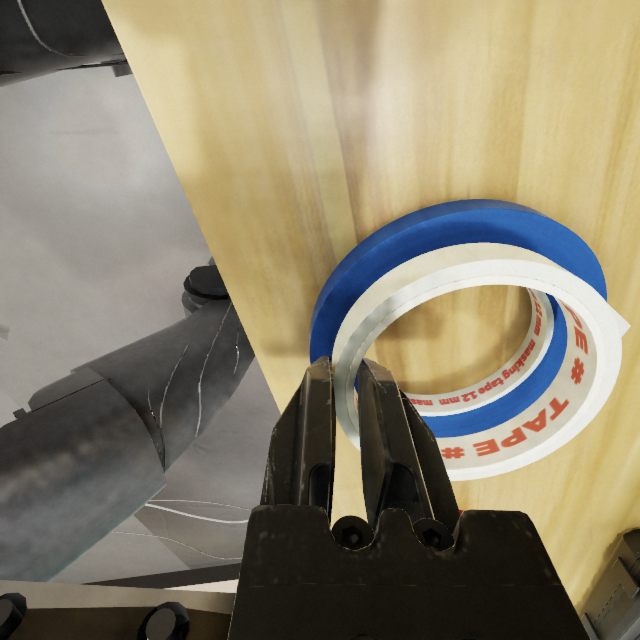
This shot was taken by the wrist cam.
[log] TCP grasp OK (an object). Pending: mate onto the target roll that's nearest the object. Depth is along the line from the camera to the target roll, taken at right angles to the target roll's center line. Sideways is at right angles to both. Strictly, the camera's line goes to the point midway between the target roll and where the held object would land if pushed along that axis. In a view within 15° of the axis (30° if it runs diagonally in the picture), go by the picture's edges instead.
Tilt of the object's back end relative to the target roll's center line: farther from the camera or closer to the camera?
Closer

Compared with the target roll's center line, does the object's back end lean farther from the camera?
No

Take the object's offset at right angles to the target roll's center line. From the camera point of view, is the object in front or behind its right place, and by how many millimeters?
In front, 10.1 mm

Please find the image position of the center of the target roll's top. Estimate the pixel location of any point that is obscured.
(452, 352)

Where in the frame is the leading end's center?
(459, 361)

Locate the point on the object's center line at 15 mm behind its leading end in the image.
(474, 389)

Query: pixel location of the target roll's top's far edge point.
(493, 429)

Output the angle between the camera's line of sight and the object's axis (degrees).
41°

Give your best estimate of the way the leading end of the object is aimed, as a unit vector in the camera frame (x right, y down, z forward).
[0.02, -0.49, 0.87]

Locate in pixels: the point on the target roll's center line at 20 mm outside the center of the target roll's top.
(471, 387)

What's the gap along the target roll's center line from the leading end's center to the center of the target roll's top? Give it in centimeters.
1.58 cm

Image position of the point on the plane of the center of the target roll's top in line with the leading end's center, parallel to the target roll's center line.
(445, 335)

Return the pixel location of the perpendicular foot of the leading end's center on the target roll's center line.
(466, 379)

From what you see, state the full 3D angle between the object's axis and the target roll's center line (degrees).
6°
